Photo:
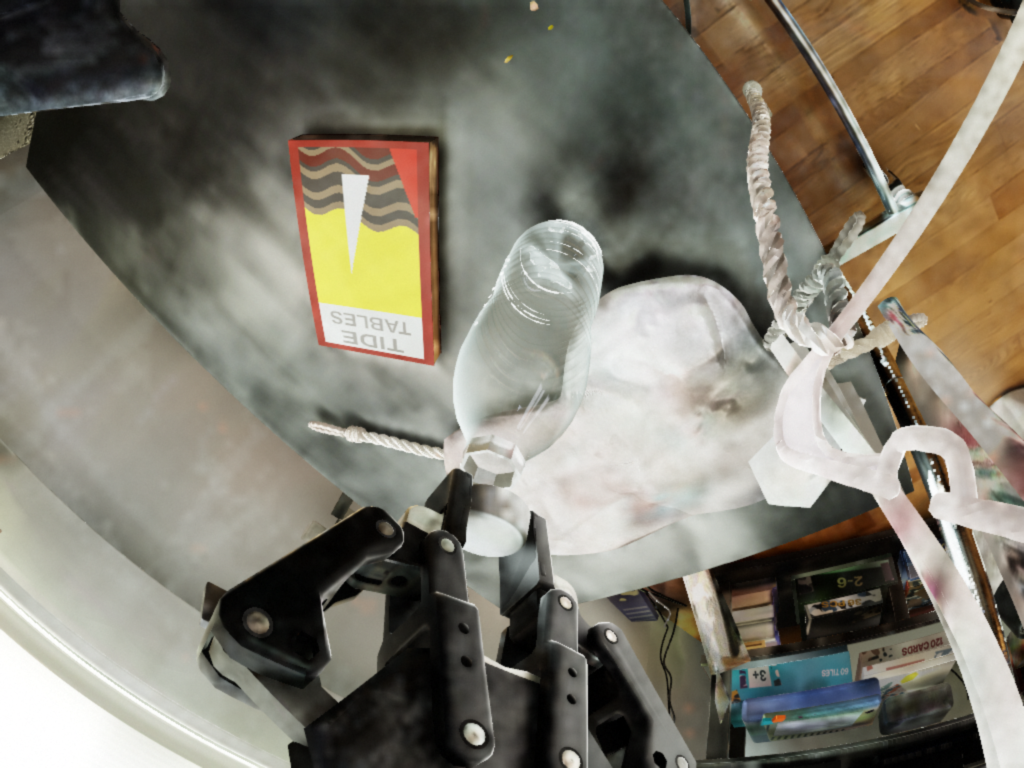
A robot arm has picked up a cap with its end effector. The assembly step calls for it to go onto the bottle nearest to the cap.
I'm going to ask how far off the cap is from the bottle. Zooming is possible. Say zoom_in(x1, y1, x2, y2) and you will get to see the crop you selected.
zoom_in(430, 430, 570, 570)
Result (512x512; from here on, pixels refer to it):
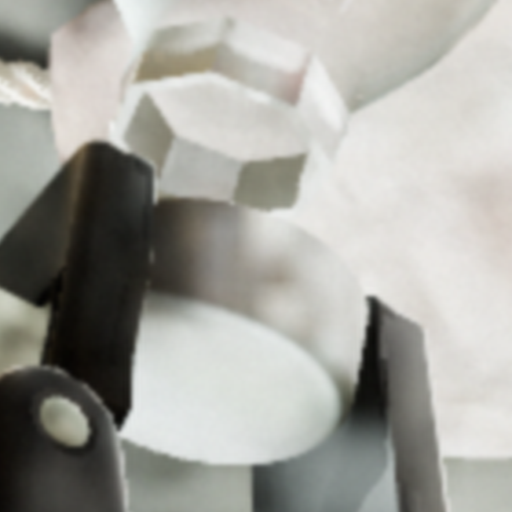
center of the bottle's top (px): (218, 152)
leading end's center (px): (220, 291)
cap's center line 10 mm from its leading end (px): (200, 373)
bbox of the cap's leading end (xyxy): [74, 195, 367, 375]
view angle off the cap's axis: 55°
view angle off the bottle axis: 51°
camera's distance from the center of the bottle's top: 20.2 cm
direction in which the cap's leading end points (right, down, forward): [0.16, -0.63, 0.76]
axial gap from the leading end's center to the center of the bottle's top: 18.9 mm
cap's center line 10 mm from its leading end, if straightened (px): (194, 371)
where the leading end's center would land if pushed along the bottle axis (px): (264, 152)
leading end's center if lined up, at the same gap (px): (171, 289)

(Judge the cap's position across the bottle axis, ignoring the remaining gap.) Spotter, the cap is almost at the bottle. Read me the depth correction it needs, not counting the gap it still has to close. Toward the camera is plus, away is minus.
-2.3 mm

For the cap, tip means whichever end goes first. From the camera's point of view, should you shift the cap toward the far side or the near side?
The far side

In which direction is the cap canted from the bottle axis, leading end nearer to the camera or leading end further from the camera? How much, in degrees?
0°

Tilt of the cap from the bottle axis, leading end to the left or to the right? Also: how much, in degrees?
left, 4°

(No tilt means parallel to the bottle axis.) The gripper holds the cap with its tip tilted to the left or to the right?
The tip is tilted to the left.
